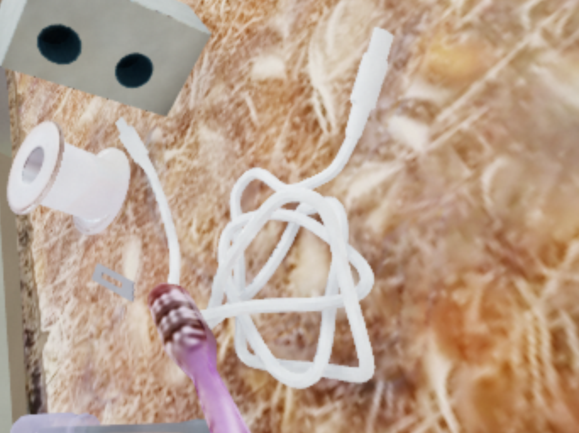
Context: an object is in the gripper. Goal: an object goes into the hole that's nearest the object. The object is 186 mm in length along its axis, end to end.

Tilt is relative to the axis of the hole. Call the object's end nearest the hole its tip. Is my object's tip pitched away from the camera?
Yes.

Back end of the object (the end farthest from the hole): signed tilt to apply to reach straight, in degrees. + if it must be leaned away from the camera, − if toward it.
14°

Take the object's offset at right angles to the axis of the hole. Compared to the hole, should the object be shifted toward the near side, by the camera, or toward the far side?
Toward the near side, 4 mm.

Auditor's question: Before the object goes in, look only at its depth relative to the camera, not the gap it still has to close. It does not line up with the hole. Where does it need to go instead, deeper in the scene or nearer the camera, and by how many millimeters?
Nearer the camera, 4 mm
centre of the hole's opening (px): (59, 45)
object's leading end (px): (165, 291)
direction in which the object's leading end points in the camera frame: [-0.38, -0.43, 0.82]
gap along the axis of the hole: 155 mm
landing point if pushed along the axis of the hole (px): (61, 52)
